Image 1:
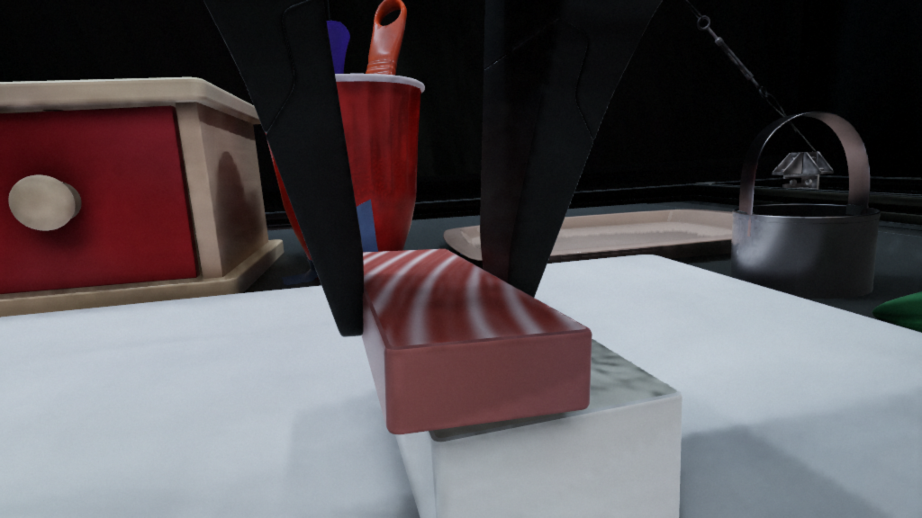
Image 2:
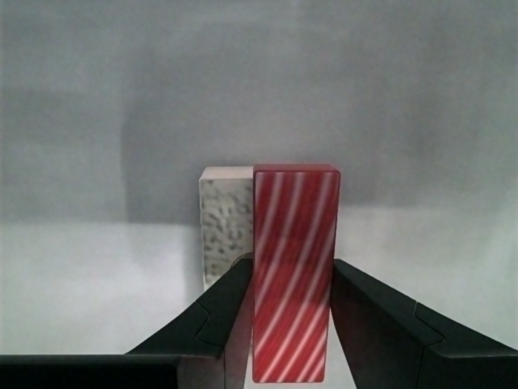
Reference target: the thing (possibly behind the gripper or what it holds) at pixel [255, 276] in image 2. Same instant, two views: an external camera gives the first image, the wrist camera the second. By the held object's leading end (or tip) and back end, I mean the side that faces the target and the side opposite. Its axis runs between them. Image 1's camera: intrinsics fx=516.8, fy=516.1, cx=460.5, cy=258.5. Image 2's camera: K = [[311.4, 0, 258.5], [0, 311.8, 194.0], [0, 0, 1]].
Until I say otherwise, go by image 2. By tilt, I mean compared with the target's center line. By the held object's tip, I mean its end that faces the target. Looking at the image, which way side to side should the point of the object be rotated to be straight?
Left
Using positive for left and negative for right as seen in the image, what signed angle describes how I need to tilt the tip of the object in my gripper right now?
3°
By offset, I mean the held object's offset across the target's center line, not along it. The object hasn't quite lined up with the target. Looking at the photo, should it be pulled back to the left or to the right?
It should be pulled back to the left.
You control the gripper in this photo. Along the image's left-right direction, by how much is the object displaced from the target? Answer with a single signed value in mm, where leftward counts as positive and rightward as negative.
-11.8 mm
